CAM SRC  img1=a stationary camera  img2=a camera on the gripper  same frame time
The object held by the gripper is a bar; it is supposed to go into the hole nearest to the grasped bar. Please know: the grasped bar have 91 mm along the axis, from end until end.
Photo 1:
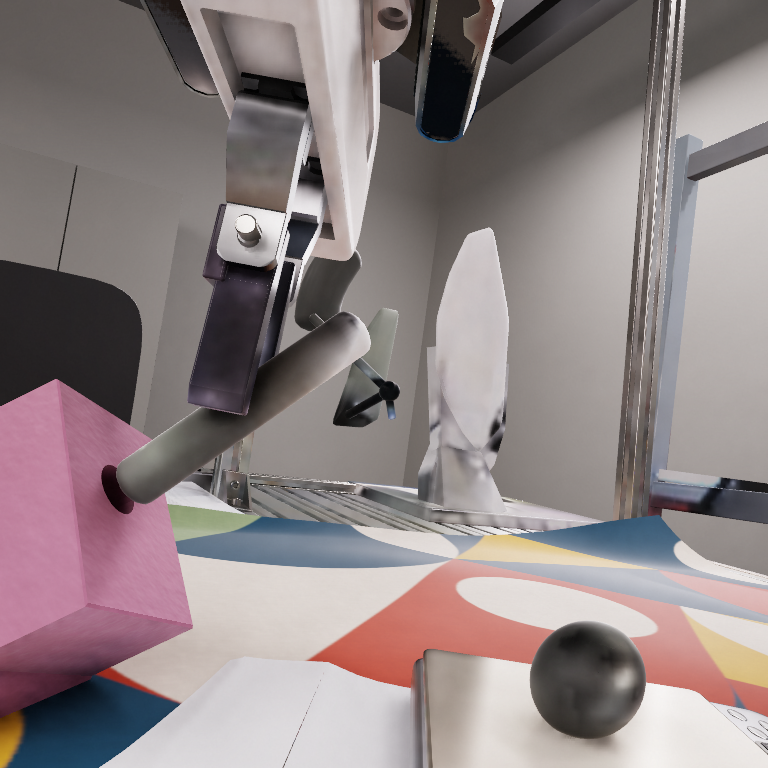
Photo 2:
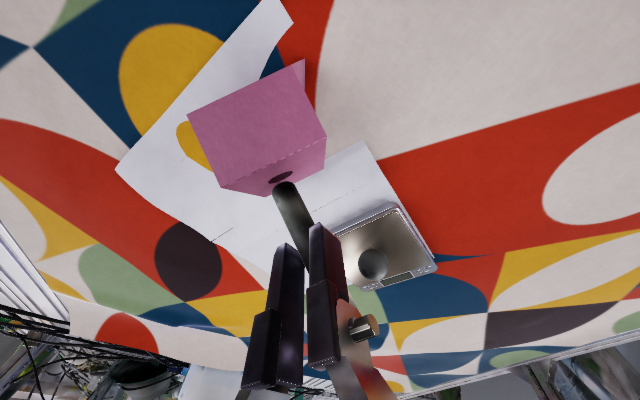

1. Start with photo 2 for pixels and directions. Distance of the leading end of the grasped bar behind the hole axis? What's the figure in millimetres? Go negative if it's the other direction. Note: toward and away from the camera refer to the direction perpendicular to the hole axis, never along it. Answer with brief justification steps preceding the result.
Photo 2: leading end at (280, 184), hole at (280, 177)
Photo 1: leading end at (124, 490), hole at (118, 489)
Let g be the gap along the axis, d the offset away from photo 2's camera, and s the offset to the right in photo 2
s ≈ -1.8 mm
In photo 2 it looks 3.8 mm out along the axis: 0.98 g + 0.22 d = 3.8
In photo 1 it looks 1.1 mm across the axis (down is positive): 0.78 d + 0.62 s = 1.1
Solving: g = 3.2 mm, d = 2.8 mm
=> +2.8
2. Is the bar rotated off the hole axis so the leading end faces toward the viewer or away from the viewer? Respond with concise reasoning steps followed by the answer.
If it were straight, the bar would be seen about 79° from end-on
It's seen about 67° from end-on
Its tail end leans 79 - 67 = 12° toward the viewer, so its leading end points away from the viewer
=> Away
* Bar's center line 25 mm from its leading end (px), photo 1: (191, 443)
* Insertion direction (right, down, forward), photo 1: [-0.90, 0.43, 0.04]
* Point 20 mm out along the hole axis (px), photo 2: (294, 207)
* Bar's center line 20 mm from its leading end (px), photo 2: (294, 212)
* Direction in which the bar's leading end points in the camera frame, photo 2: [-0.46, -0.86, 0.24]
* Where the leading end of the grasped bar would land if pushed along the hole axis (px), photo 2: (278, 179)
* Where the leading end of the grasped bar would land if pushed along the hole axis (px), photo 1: (115, 494)
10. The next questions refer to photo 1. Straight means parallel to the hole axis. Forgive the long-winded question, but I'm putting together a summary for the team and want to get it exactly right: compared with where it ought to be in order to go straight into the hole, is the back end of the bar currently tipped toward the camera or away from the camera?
Away
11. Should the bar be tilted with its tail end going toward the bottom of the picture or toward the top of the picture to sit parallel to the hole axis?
Down
